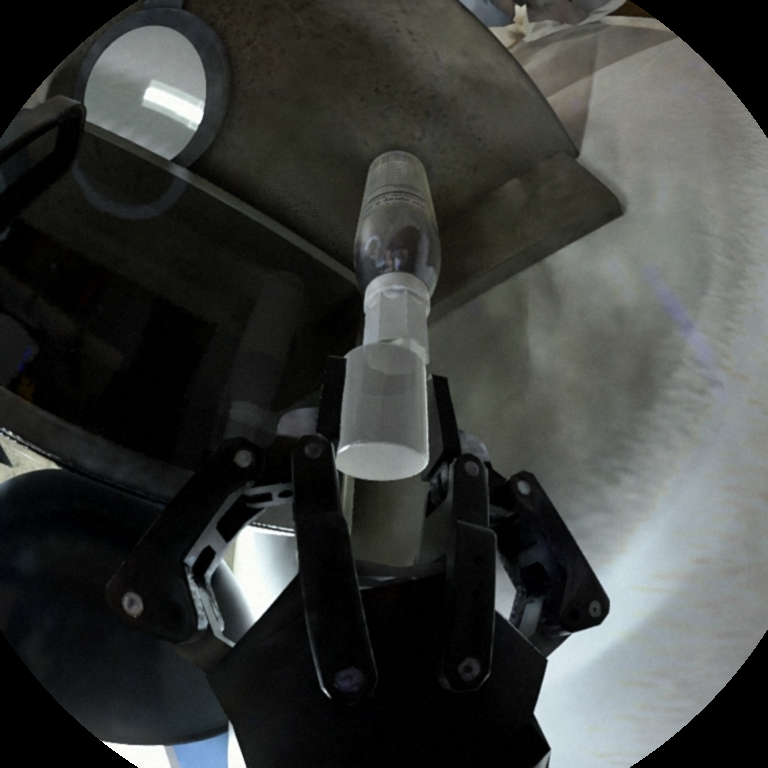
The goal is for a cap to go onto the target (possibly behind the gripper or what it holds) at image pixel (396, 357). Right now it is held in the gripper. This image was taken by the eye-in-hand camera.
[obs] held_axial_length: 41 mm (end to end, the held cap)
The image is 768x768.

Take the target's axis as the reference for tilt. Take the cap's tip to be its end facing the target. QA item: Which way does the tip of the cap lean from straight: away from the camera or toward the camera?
The tip leans 7° away from the camera.
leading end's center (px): x=382, y=372
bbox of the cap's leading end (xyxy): [339, 342, 425, 397]
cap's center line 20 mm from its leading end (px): x=381, y=413
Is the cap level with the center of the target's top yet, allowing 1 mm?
no
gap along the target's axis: 9.2 mm
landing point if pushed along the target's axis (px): x=382, y=355
